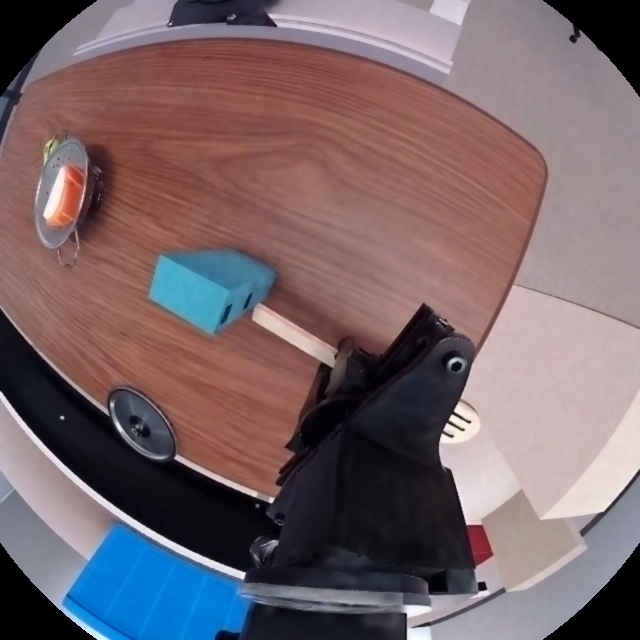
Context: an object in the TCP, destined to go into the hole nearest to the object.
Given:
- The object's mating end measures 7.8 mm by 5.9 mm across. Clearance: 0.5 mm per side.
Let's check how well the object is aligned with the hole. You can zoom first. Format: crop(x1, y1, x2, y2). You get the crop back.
crop(220, 260, 340, 380)
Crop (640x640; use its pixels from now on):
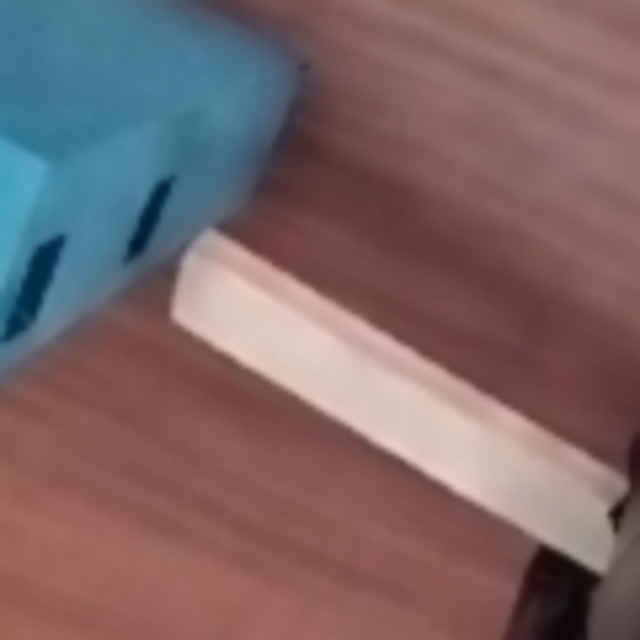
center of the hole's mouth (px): (149, 219)
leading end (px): (182, 267)
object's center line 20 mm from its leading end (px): (369, 380)
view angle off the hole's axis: 77°
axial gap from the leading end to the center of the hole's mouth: 6.0 mm
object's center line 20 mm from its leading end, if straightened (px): (377, 366)
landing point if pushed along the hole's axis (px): (125, 238)
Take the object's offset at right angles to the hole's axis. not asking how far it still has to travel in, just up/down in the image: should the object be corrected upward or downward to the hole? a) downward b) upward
b
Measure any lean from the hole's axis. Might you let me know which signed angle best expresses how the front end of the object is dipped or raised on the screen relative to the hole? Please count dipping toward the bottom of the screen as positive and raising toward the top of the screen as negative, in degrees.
-4°
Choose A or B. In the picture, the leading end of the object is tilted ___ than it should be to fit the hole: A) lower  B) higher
B
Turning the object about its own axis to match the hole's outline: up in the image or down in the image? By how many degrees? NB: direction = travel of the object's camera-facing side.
Unclear from this view: probably between 34° up and 4° up. A closer look or another angle would help.
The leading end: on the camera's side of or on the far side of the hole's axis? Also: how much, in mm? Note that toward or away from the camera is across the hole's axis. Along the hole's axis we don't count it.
Can't tell exactly from this view: somewhere between 13.0 mm to the camera's side and 3.0 mm to the camera's side. A closer look or another angle would help.
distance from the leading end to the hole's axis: 5.7 mm
